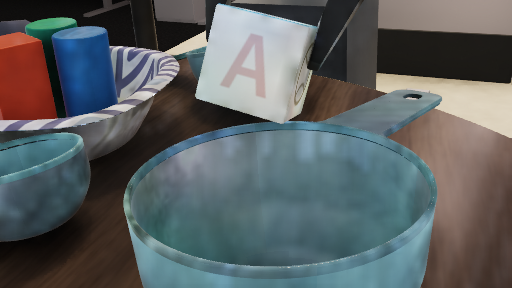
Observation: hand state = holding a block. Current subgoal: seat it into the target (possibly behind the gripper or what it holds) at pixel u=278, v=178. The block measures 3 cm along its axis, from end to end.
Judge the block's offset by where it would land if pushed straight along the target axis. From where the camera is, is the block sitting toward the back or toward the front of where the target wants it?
back
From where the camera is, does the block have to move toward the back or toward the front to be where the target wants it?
front
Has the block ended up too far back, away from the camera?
Yes
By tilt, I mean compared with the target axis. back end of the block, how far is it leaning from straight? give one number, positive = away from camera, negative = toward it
+12°
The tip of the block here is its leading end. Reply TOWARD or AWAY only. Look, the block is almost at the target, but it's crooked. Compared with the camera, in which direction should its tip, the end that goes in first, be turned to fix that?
AWAY
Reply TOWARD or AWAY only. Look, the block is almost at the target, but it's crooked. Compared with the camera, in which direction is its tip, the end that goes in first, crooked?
TOWARD
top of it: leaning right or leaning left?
right
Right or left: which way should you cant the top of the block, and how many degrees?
Left, 17 degrees
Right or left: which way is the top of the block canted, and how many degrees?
Right, 17 degrees
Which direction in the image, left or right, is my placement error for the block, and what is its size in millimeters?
Left, 7.6 mm
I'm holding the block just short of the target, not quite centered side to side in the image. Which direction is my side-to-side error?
Leftward.
